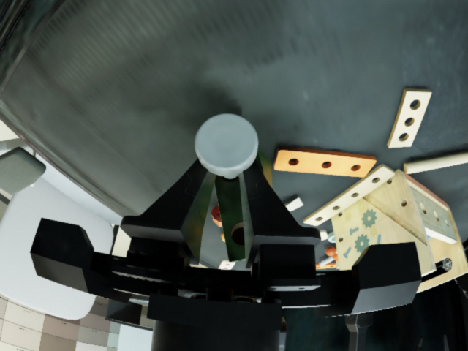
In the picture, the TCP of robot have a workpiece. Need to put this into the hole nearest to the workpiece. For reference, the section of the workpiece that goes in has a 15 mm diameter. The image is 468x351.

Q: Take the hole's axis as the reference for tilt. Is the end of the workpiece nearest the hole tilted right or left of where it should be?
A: right

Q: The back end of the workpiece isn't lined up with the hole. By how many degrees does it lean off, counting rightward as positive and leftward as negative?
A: -1.6°

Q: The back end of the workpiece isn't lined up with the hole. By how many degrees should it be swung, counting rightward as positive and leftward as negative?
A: +1.6°

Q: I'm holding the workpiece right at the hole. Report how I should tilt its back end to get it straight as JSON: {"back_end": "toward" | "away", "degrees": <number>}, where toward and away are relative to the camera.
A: {"back_end": "away", "degrees": 6.8}

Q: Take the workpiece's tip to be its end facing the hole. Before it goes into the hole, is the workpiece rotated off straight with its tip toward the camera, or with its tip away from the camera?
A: It's rotated with its tip away from the camera.
